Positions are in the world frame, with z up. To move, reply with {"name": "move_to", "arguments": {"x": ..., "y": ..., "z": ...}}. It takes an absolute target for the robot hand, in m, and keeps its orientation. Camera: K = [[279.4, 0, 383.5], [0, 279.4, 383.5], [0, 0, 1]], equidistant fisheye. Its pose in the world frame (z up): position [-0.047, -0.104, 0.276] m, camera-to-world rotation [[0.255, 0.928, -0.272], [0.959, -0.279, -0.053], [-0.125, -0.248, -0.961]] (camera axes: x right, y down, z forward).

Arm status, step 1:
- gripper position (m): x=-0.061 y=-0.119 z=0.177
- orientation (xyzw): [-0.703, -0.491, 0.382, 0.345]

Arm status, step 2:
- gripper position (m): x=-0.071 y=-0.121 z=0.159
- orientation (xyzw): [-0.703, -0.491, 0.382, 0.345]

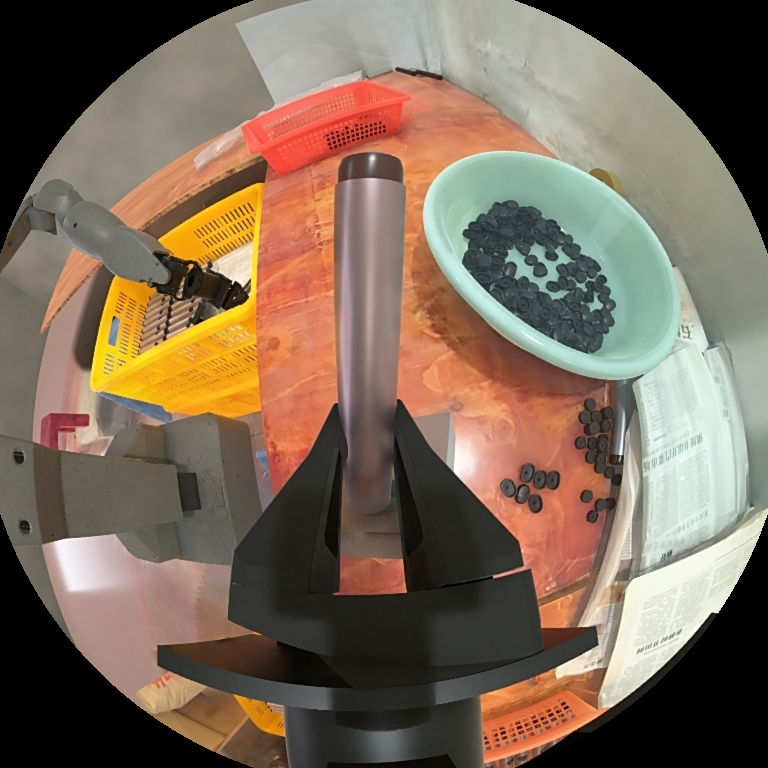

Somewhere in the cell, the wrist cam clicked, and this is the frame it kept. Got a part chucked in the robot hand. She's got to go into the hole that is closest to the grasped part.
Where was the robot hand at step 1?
x=-0.061 y=-0.119 z=0.177
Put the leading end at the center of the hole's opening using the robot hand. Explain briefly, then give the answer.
Now at x=-0.071 y=-0.121 z=0.159
Move by x=0.002 y=0.005 z=-0.008
x: -0.071 + 0.002 = -0.069
y: -0.121 + 0.005 = -0.116
z: 0.159 - 0.008 = 0.151
Final answer: {"name": "move_to", "arguments": {"x": -0.069, "y": -0.116, "z": 0.151}}
